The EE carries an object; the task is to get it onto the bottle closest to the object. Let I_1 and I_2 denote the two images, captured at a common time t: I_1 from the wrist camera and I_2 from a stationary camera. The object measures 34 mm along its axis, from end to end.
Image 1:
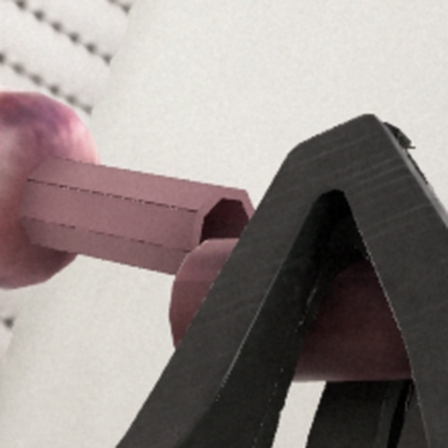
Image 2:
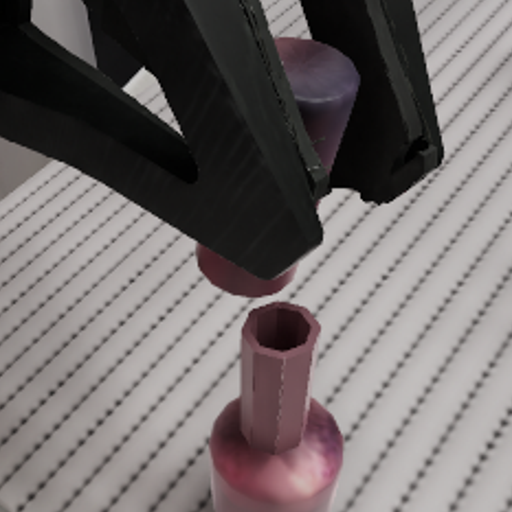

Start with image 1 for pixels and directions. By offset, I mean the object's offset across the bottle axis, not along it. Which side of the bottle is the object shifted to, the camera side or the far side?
The camera side, 6.2 mm.
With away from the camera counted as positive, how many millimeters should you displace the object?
6.2 mm
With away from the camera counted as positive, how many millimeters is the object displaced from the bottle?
-6.2 mm
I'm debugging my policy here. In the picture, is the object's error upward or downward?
Downward
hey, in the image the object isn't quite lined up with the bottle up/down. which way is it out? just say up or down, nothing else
down
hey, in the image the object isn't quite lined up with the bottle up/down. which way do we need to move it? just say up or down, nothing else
up
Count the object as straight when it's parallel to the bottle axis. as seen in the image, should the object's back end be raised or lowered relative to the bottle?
it should be lowered.
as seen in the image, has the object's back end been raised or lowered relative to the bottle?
it's been raised.
